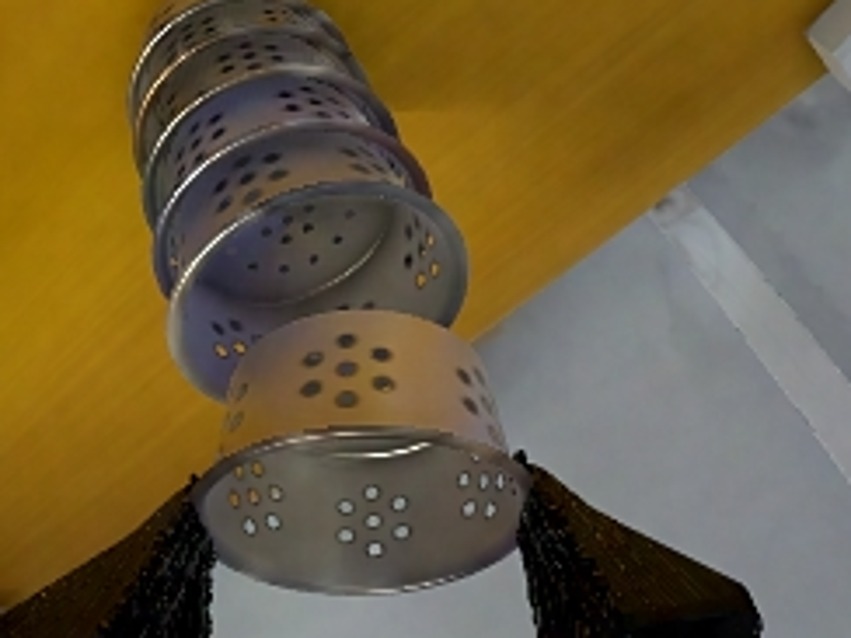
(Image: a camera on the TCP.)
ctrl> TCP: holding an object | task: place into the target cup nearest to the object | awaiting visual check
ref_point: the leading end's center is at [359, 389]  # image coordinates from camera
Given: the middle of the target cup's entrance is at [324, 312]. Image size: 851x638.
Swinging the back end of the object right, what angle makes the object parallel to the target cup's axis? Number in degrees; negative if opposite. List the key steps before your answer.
Leading end at [359, 389]
30 mm back along its center line: [363, 502]
If it were straight, that would be at [401, 493]
The difference has a component of 38.7 px left
At about 4.71 px/mm, that's 38.7 / 4.71 = 8.2 mm
Its back end leans asin(8.2 / 30) = 16° that way, so its leading end points right
Answer: 16
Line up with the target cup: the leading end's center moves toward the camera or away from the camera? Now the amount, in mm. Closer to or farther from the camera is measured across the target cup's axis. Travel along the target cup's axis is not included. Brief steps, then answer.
Leading end at [359, 389], target cup at [324, 312]
Gap along the axis ≈ 16.8 mm
Pushed straight in, it lands at [339, 338]
Its miss has a component of 30.0 px away from the camera
Scale that way ≈ 2.78 px/mm
Offset = 30.0 / 2.78 = 10.8 mm
Answer: Toward, 10.8 mm
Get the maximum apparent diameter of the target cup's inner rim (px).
286 px
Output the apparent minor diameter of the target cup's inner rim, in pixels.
197 px
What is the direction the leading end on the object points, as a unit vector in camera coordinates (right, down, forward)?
[-0.07, -0.74, 0.67]
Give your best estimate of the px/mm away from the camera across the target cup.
2.9
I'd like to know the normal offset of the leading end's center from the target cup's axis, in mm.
10.8 mm
